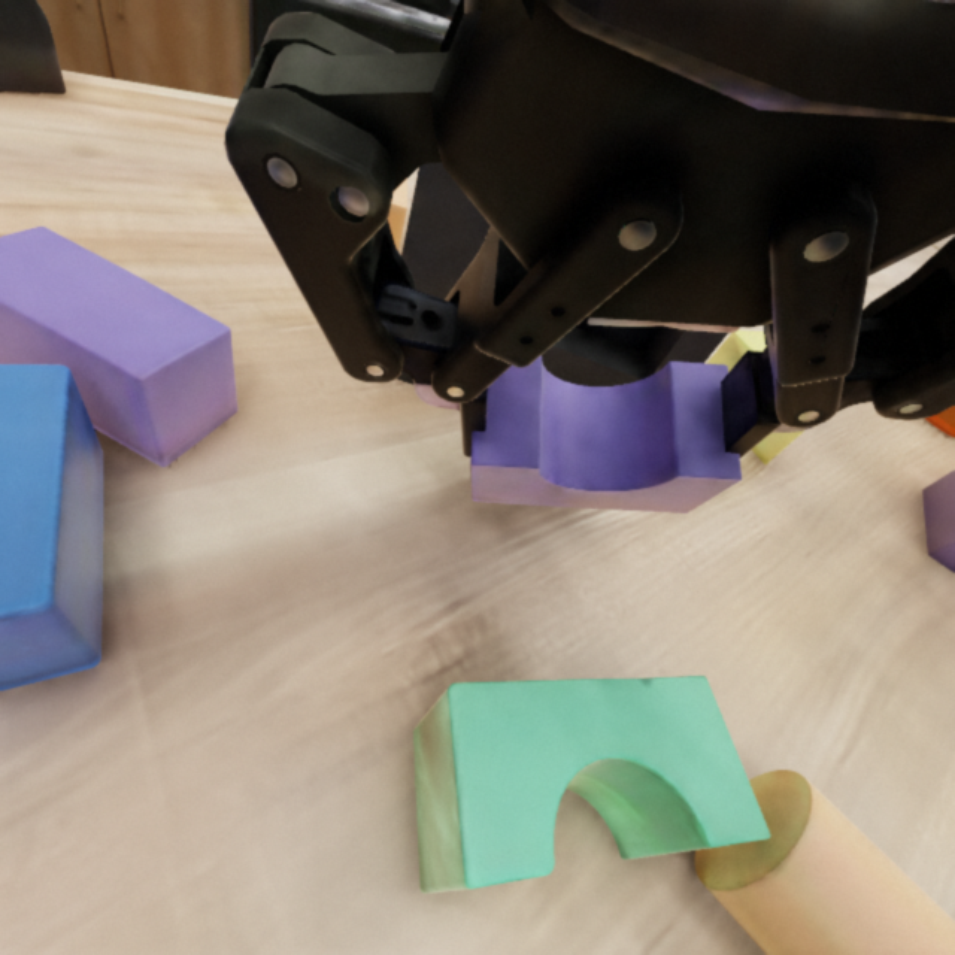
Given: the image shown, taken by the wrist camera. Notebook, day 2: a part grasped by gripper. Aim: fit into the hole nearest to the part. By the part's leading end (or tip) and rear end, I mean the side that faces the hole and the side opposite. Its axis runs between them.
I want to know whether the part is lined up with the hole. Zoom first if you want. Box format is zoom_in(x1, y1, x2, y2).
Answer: zoom_in(410, 120, 860, 570)
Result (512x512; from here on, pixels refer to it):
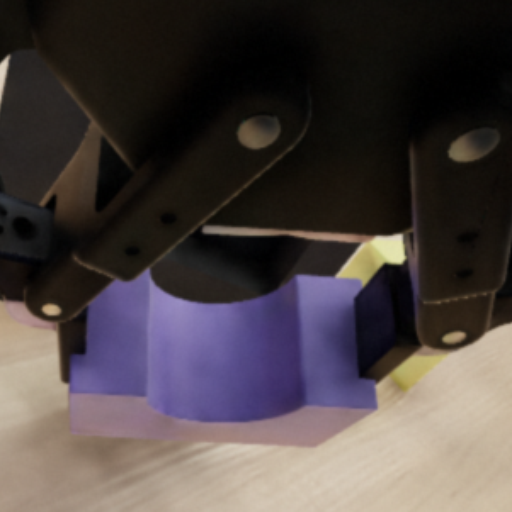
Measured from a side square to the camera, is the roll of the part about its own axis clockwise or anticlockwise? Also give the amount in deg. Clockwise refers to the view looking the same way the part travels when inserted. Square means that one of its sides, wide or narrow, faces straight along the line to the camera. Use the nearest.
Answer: clockwise, 11.9°
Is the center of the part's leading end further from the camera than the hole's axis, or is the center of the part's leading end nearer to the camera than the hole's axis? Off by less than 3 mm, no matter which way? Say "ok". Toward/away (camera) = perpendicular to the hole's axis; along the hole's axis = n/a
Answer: further
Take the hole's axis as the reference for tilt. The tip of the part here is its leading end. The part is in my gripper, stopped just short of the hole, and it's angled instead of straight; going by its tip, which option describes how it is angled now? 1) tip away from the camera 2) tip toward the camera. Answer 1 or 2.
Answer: 2
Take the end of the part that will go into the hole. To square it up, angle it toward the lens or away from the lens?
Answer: Away from the lens
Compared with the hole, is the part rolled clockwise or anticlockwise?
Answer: anticlockwise
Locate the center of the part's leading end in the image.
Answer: [202, 304]
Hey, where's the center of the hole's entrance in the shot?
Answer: [203, 216]
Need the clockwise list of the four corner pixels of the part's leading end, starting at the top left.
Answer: [74, 260], [364, 276], [306, 340], [75, 327]
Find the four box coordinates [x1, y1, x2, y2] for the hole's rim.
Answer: [81, 117, 338, 297]
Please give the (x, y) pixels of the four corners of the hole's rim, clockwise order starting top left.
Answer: [121, 117], [338, 205], [270, 297], [81, 227]
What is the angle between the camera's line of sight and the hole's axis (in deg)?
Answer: 28.0°
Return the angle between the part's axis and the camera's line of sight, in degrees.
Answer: 61.5°
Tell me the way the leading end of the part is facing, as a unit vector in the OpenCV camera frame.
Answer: [0.07, -0.95, 0.31]
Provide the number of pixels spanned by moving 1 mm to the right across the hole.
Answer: 3.0
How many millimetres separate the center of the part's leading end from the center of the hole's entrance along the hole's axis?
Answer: 46.2 mm
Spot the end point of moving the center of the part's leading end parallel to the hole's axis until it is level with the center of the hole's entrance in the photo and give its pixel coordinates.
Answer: [202, 226]
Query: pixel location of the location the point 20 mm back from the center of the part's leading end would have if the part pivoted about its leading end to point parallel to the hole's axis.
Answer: [203, 348]
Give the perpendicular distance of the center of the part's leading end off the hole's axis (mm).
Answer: 3.7 mm
